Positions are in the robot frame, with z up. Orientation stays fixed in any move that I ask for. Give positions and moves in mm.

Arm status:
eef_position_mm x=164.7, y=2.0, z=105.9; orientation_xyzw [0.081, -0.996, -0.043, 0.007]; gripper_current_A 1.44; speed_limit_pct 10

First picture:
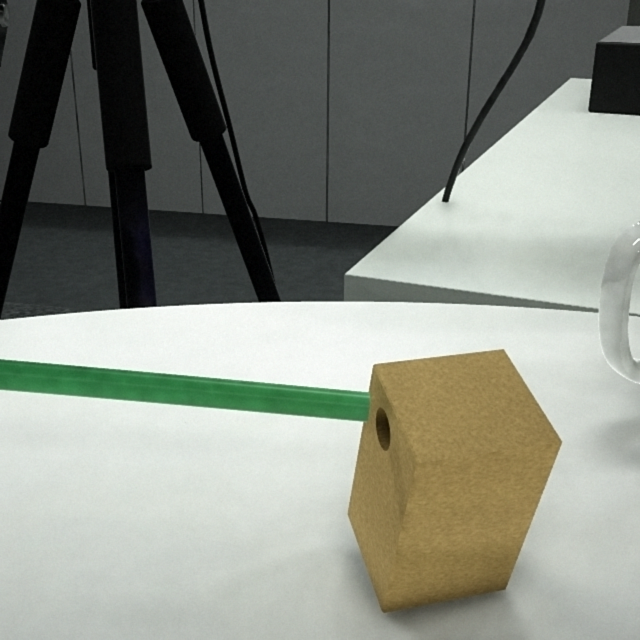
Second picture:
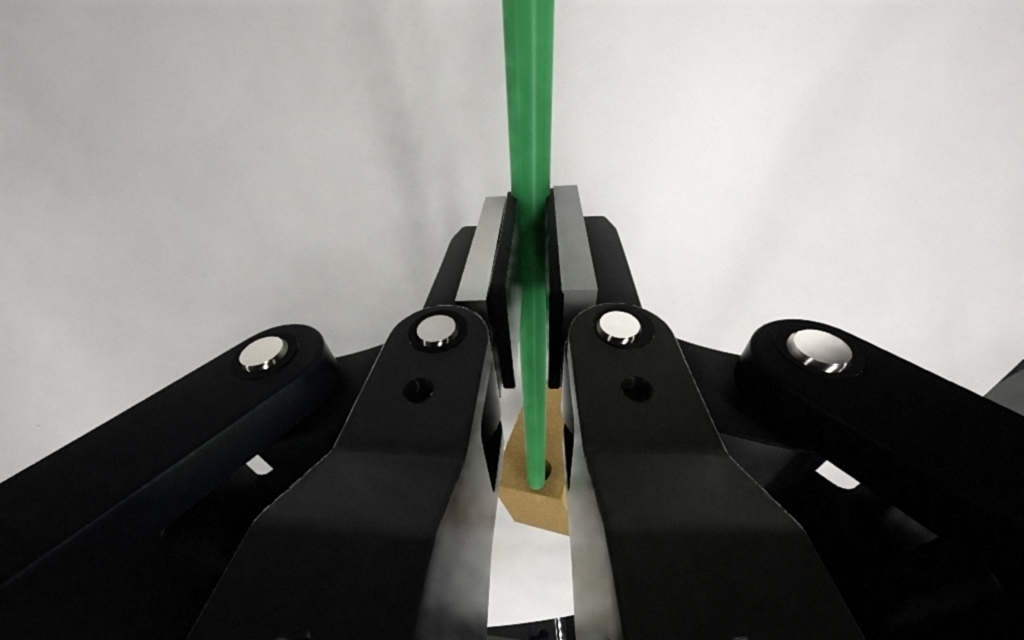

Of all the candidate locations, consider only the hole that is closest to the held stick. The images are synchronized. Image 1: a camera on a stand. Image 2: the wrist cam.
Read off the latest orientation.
[0.081, -0.996, -0.043, 0.007]
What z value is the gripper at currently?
105.9 mm
